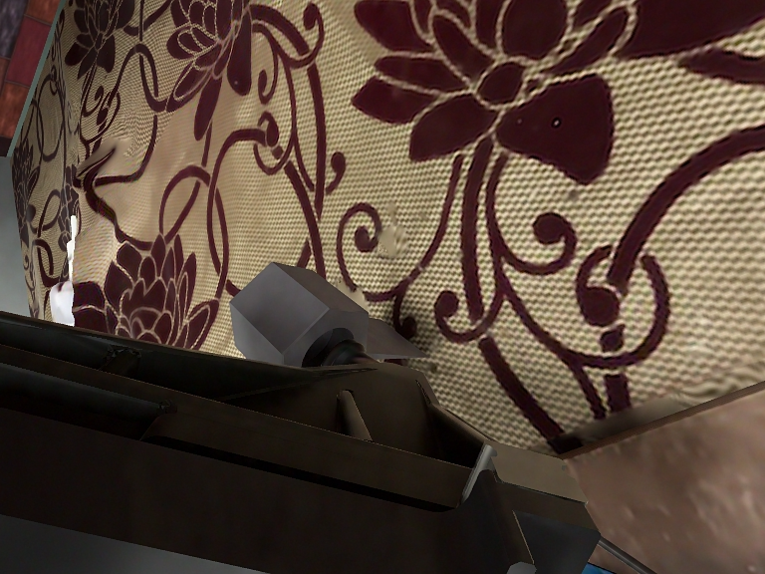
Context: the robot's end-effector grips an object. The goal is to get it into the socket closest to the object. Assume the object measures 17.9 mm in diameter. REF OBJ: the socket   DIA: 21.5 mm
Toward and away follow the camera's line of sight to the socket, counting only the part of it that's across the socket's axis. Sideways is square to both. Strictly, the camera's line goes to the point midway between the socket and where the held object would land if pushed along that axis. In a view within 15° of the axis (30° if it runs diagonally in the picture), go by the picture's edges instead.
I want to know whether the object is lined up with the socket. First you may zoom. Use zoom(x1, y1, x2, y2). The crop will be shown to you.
zoom(250, 310, 360, 420)
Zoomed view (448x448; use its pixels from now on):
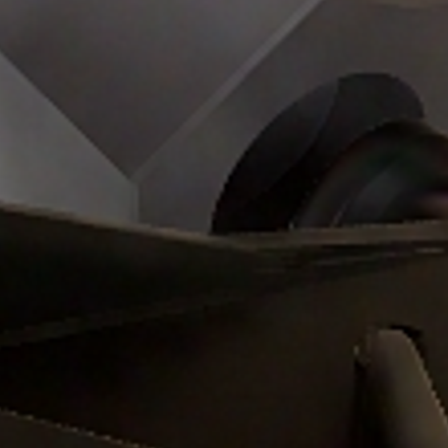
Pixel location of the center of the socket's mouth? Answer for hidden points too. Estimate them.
(321, 187)
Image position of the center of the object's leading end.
(360, 214)
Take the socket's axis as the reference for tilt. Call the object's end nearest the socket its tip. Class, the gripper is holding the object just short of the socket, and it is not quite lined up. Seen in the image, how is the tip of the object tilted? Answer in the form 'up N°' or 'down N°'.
down 7°
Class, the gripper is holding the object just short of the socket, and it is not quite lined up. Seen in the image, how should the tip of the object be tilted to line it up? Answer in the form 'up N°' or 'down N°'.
up 7°
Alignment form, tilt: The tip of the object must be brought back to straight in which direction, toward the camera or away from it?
The tip must be brought back 3° away from the camera.
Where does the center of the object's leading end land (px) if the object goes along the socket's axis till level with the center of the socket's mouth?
(324, 181)
